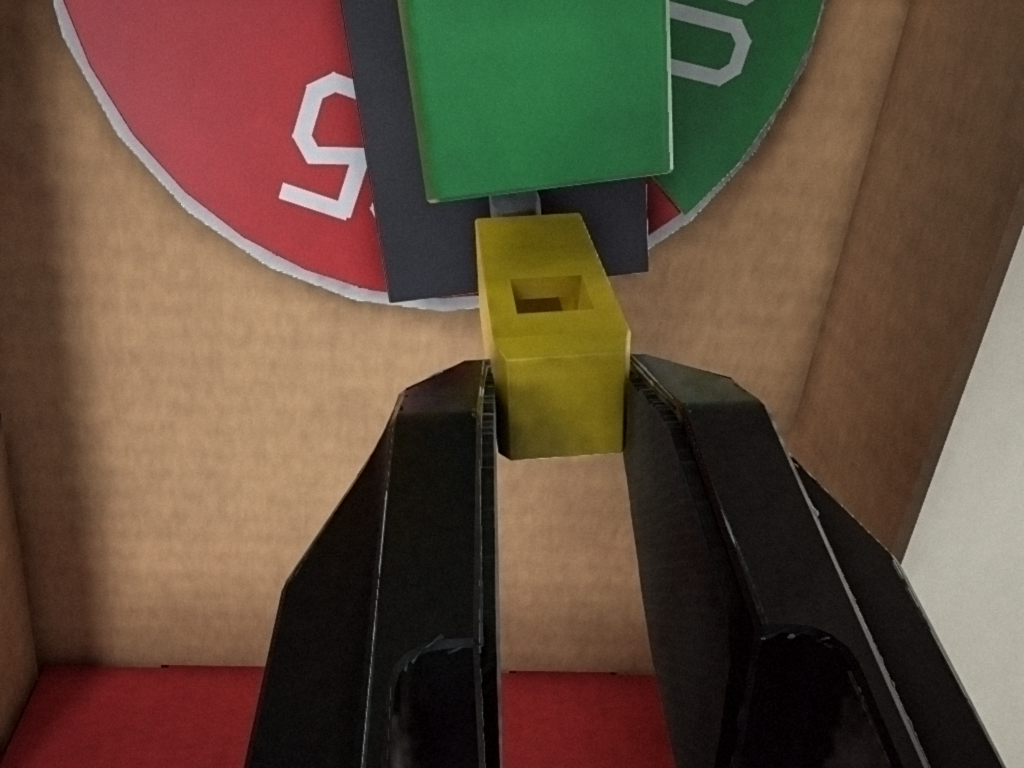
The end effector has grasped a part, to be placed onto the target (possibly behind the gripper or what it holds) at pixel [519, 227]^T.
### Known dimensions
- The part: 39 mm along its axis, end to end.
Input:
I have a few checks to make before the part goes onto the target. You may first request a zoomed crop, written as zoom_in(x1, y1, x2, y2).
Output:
zoom_in(420, 190, 640, 410)
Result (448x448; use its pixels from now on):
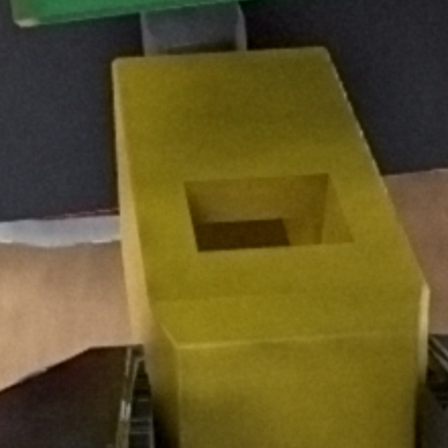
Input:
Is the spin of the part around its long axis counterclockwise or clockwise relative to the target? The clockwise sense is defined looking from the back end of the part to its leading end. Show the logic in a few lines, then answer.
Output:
Across its leading end, its midline runs from (116, 157) to (326, 145)
Matched to the target, that would run from (117, 163) to (326, 139)
So it's rolled about 3° clockwise
Answer: Clockwise
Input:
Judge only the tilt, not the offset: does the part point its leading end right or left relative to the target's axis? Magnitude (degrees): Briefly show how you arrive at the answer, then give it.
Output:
Leading end at (221, 151)
30 mm back along its center line: (276, 362)
If it were straight, that would be at (281, 355)
The difference has a component of 6.2 px left
At about 18.63 px/mm, that's 6.2 / 18.63 = 0.3 mm
Its back end leans asin(0.3 / 30) = 1° that way, so its leading end points right
Answer: 1 degree right
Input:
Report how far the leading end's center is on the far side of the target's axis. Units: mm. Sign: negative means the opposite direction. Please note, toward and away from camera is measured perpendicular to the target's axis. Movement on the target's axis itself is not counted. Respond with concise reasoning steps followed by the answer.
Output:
Leading end at (221, 151), target at (202, 76)
Gap along the axis ≈ 2.2 mm
Pushed straight on, it lands at (218, 139)
Its miss has a component of 64.7 px farther from the camera
Scale that way ≈ 14.06 px/mm
Offset = 64.7 / 14.06 = 4.6 mm
Answer: 4.6
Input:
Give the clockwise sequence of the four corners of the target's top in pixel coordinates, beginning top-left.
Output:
(155, 40), (242, 29), (249, 112), (163, 122)
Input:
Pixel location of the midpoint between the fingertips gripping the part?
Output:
(273, 376)
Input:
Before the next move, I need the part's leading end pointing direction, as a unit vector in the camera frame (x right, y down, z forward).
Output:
[-0.08, -0.48, 0.87]
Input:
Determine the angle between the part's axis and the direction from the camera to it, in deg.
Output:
23
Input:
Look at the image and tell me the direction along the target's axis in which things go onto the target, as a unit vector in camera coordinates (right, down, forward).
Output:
[-0.09, -0.47, 0.88]
